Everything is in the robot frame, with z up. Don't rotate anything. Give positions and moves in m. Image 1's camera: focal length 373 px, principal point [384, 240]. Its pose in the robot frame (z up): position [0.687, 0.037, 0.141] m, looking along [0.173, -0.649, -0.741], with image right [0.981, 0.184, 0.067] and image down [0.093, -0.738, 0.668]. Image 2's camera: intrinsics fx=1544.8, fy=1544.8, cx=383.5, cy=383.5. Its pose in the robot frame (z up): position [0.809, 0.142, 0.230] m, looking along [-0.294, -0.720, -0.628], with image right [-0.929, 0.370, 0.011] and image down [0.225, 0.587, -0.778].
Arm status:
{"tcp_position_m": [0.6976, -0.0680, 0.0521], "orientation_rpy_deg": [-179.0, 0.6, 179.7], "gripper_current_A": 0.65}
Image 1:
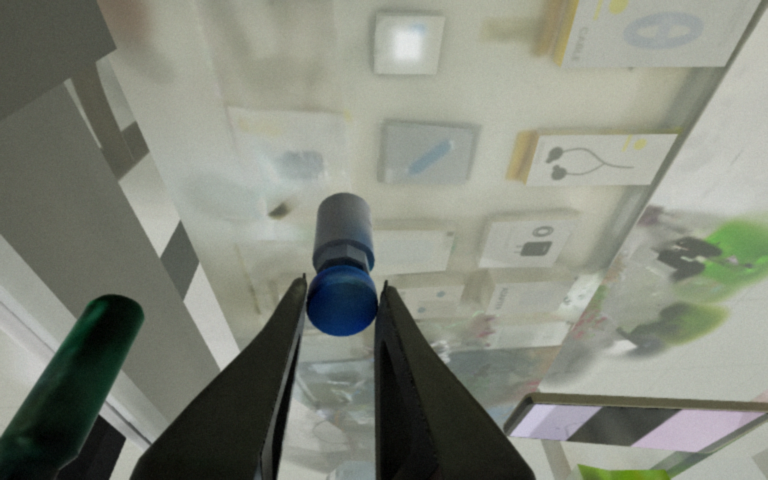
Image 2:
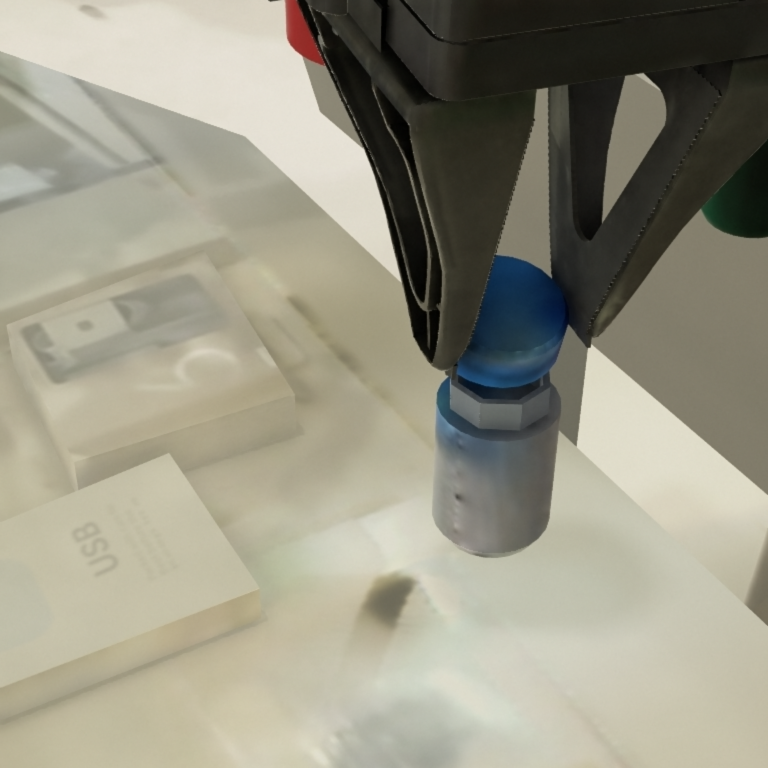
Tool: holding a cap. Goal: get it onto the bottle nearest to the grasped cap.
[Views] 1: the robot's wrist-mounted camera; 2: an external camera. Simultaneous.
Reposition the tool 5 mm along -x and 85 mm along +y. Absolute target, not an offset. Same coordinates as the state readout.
[0.6926, 0.0170, 0.0521]
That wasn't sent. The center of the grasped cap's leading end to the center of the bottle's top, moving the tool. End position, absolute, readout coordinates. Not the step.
[0.6976, -0.0648, 0.0451]
